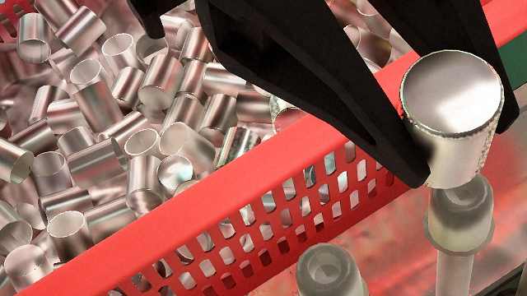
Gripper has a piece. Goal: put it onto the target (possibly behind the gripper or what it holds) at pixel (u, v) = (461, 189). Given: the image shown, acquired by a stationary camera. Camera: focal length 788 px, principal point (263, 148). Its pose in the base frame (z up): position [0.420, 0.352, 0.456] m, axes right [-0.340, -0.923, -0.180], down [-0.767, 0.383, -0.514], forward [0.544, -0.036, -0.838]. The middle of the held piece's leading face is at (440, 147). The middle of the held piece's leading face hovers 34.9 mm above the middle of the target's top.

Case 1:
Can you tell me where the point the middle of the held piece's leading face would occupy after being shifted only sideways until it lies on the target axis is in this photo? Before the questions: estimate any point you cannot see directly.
(465, 132)
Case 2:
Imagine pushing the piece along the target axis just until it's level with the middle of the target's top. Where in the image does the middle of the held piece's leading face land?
(439, 203)
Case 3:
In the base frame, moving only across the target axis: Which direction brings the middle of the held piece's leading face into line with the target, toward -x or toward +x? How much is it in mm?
+x, 1.4 mm
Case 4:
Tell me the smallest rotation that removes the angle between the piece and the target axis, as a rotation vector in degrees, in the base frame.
[-1, 7, 0]
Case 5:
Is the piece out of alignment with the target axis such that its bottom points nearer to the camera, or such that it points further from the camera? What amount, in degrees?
further, 5°
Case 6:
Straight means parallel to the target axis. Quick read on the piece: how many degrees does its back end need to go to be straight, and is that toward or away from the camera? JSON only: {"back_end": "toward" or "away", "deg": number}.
{"back_end": "away", "deg": 5}
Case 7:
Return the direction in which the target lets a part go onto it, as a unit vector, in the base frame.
[0.00, 0.00, -1.00]
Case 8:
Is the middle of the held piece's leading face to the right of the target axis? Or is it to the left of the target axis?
left
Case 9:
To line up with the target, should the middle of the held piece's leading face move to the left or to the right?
right
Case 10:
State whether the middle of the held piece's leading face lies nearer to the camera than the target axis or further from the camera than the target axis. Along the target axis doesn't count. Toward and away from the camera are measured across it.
nearer
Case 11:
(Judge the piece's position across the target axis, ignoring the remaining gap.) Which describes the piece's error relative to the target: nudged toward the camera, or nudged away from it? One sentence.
It's nudged toward the camera.
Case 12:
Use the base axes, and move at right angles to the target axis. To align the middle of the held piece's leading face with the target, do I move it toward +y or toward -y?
-y
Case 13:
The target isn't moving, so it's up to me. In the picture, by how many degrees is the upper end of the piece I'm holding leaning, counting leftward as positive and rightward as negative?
-4°
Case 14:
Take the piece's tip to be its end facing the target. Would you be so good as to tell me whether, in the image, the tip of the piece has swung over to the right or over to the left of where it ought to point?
It has swung 4° over to the left.
